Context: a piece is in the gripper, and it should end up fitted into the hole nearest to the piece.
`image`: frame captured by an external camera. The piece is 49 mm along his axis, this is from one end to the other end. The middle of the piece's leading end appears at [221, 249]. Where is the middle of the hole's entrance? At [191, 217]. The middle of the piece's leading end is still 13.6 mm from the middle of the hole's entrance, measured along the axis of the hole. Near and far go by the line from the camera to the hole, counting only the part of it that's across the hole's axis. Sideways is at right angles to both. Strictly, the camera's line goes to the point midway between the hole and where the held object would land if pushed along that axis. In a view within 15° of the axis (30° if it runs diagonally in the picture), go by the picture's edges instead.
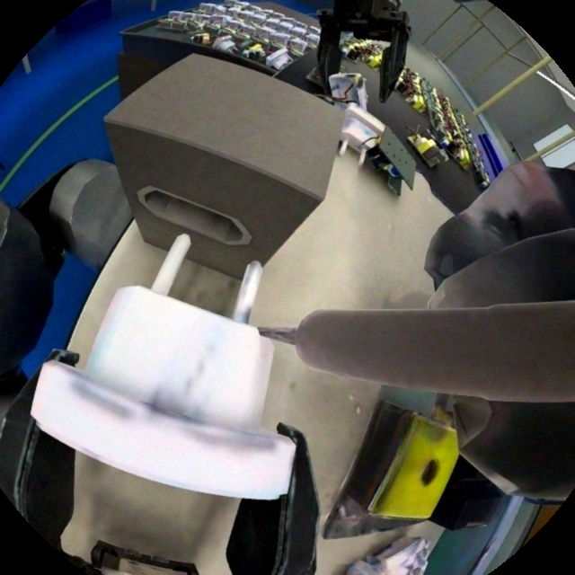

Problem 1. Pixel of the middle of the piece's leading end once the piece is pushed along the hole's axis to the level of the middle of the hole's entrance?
[240, 207]
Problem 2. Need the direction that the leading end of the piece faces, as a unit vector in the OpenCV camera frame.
[0.16, -0.85, 0.51]
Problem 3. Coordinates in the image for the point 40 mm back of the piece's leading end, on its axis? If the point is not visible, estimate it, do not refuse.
[166, 418]
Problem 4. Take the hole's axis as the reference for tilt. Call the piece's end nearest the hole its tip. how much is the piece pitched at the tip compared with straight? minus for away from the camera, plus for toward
-11.9°
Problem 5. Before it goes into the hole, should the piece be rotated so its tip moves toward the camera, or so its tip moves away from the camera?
It should be rotated so its tip moves toward the camera.
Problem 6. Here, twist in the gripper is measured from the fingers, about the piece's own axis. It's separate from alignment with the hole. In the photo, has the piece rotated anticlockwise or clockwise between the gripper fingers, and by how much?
It has rotated 1.7° anticlockwise between the fingers.
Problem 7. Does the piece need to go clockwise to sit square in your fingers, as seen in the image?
Yes
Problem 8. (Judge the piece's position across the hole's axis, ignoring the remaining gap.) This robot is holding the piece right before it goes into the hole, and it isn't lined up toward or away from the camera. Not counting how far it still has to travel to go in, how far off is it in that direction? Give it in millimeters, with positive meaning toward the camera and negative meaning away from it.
+18.0 mm
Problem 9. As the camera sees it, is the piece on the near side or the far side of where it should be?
the near side
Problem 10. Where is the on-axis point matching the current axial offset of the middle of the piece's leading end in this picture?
[173, 252]
